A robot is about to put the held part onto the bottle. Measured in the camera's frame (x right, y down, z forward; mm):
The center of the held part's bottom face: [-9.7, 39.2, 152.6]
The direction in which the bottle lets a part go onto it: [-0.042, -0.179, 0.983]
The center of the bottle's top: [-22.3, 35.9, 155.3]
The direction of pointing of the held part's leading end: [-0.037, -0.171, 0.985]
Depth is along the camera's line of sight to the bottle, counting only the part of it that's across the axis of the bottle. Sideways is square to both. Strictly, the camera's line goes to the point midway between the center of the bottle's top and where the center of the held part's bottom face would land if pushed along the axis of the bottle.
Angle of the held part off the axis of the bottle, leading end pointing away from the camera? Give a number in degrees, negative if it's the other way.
0
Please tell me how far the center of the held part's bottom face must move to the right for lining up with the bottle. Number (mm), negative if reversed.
-12.7
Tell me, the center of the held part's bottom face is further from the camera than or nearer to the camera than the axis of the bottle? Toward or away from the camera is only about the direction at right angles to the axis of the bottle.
further
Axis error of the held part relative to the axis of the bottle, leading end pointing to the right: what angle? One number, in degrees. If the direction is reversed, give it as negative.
0
